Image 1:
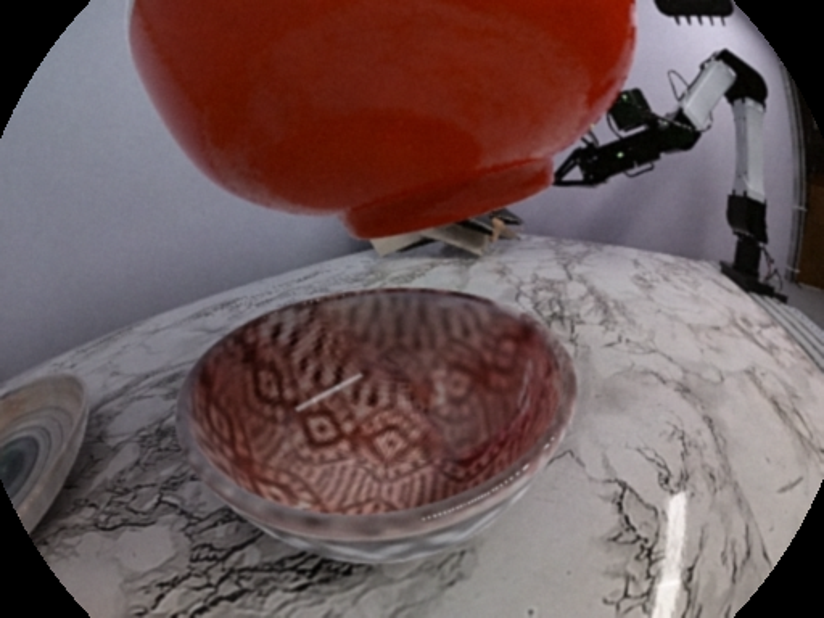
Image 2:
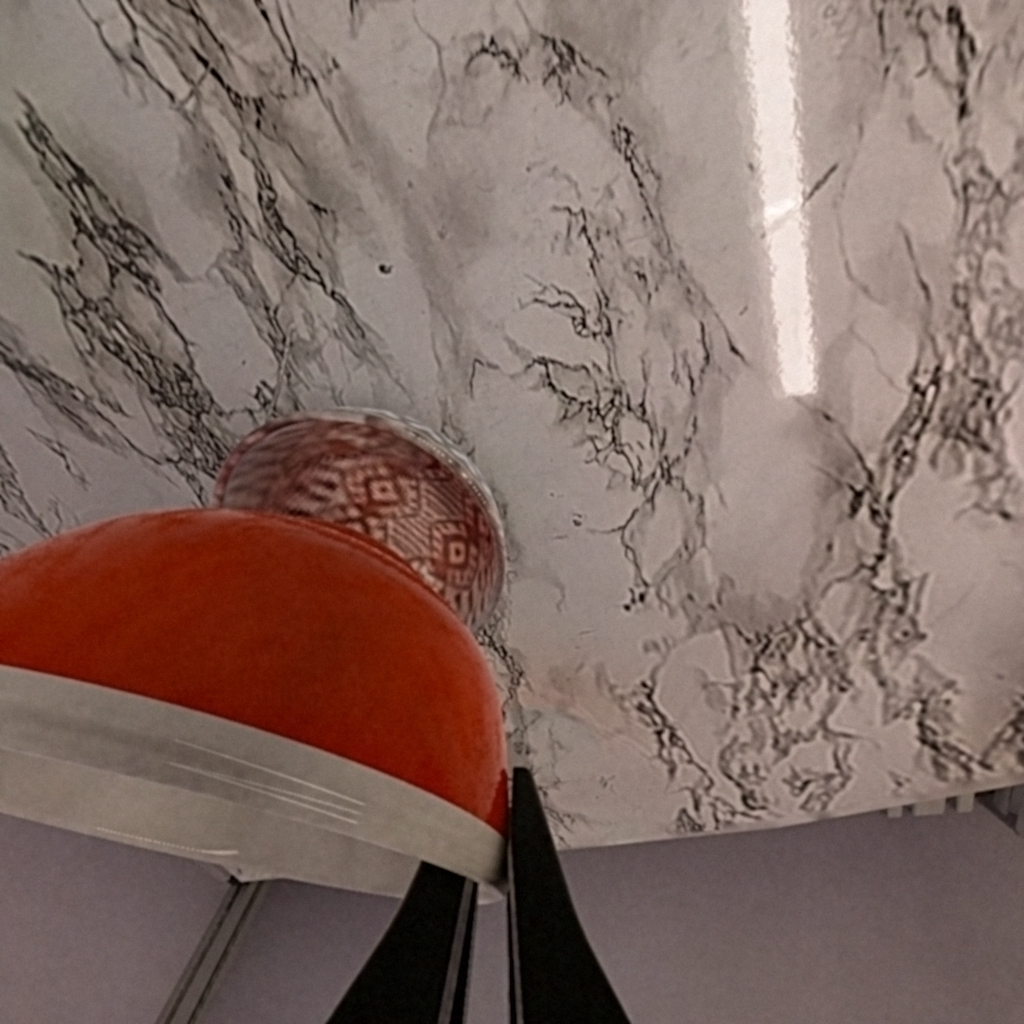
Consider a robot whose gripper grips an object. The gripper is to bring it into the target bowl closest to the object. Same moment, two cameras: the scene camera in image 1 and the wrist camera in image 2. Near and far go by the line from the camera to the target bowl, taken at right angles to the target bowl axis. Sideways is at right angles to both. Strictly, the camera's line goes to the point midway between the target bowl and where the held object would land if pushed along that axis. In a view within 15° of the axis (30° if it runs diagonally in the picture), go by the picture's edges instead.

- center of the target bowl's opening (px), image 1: (368, 345)
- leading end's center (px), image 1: (449, 200)
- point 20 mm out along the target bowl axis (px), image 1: (361, 280)
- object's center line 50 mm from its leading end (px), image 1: (388, 25)
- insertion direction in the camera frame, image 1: [0.05, 0.93, 0.36]
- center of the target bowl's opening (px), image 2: (358, 559)
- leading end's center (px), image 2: (339, 582)
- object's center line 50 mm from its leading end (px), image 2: (233, 776)
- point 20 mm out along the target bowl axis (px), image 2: (335, 589)
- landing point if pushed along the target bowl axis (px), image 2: (387, 517)
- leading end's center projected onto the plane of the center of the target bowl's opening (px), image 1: (451, 345)

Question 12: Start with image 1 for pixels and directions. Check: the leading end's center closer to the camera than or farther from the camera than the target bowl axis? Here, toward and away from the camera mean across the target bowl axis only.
closer

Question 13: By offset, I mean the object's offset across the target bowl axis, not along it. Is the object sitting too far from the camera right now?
No

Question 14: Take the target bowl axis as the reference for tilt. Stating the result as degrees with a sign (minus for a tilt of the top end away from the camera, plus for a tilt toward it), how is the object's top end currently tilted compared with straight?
+5°

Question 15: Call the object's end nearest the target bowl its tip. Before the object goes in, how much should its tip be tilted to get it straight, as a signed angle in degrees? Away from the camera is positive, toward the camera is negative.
-5°

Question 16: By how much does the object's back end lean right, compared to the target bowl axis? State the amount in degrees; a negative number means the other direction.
-15

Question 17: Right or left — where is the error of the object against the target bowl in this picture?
Right
